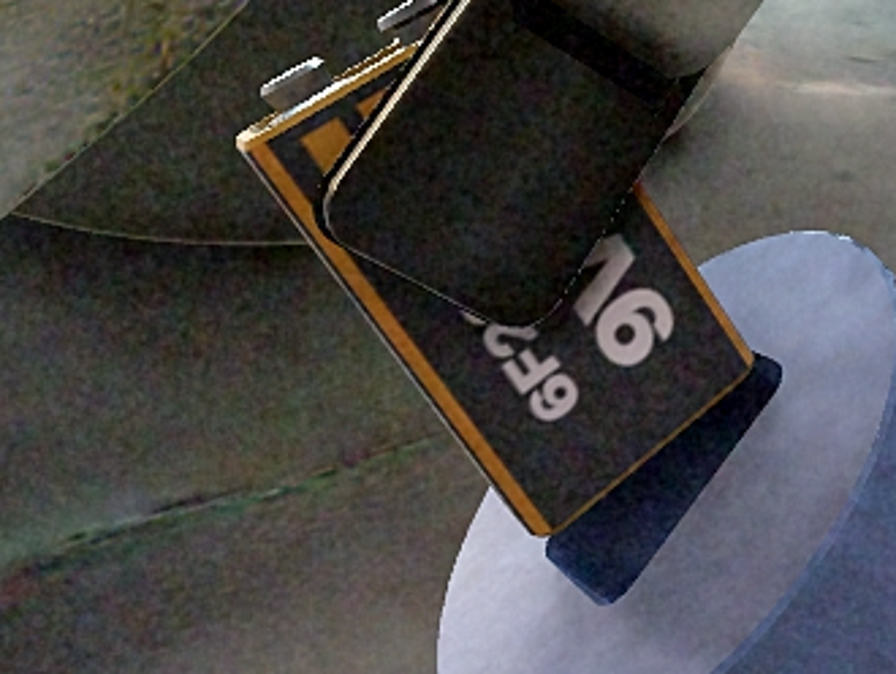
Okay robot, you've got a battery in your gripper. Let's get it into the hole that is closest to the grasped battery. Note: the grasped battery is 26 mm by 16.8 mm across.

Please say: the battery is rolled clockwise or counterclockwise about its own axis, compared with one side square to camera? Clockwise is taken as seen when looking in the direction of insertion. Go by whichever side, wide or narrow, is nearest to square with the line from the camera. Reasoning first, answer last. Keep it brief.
Across its leading end, its midline runs from (520, 524) to (735, 349)
Square to the camera, that would run from (517, 519) to (740, 351)
So it's rolled about 6° counterclockwise
Answer: Counterclockwise
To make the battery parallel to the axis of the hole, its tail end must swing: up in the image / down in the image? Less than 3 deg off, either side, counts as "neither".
Down
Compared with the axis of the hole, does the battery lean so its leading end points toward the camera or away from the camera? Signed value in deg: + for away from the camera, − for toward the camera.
-8
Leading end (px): (633, 432)
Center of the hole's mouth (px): (663, 459)
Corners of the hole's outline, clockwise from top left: (709, 330), (793, 369), (609, 616), (536, 548)
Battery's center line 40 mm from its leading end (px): (404, 106)
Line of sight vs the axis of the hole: 58 deg
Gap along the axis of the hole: 5.2 mm
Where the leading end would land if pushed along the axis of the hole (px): (667, 459)
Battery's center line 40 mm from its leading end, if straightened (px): (324, 183)
